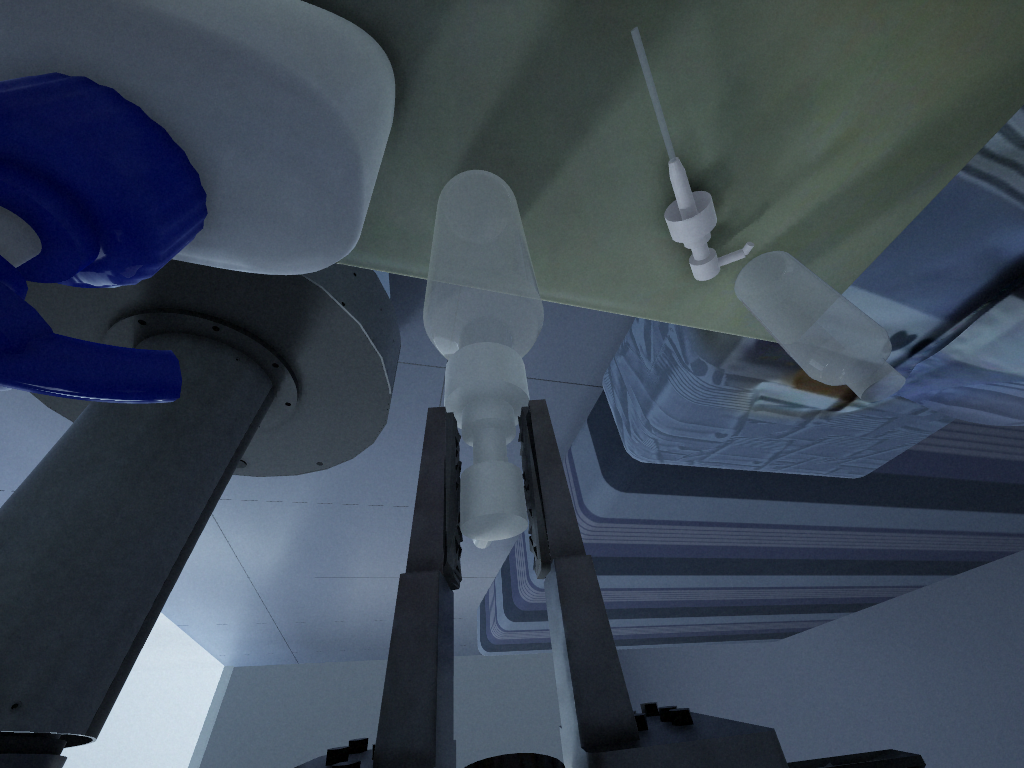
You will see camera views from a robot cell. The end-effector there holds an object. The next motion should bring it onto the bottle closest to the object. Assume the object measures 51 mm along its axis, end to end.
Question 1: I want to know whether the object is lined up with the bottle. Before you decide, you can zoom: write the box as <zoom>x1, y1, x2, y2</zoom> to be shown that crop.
<zoom>310, 240, 690, 620</zoom>
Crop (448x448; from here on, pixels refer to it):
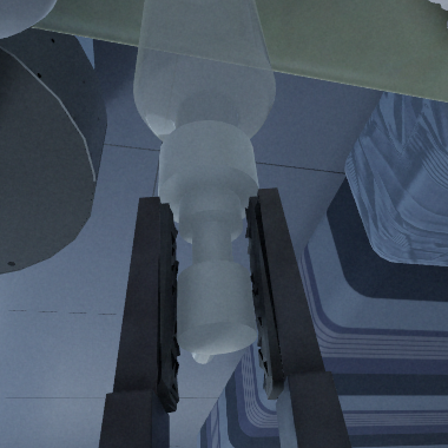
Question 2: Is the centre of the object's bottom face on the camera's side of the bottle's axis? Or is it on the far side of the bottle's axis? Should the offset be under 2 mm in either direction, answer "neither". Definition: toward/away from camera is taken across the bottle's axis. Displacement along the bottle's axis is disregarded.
Camera's side
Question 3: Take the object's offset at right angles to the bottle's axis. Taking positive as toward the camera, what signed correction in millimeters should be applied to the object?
-3.3 mm
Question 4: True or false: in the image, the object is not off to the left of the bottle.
False
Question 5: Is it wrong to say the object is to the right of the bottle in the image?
Yes
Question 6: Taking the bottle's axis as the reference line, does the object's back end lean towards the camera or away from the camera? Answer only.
Away
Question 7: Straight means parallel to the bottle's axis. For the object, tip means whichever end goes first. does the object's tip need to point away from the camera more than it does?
yes
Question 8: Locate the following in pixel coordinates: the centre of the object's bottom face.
(206, 153)
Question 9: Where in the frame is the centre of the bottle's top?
(207, 120)
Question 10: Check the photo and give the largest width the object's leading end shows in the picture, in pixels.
93
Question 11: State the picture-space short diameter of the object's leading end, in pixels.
63
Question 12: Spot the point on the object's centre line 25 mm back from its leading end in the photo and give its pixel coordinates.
(210, 233)
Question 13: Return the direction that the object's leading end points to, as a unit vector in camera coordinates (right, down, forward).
[-0.08, -0.76, 0.64]
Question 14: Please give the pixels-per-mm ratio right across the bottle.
3.3
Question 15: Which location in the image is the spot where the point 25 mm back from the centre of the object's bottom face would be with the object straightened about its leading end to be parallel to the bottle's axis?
(210, 227)
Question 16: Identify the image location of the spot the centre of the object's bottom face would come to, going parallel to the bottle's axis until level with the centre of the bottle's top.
(204, 111)
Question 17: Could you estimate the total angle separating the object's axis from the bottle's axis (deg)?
5
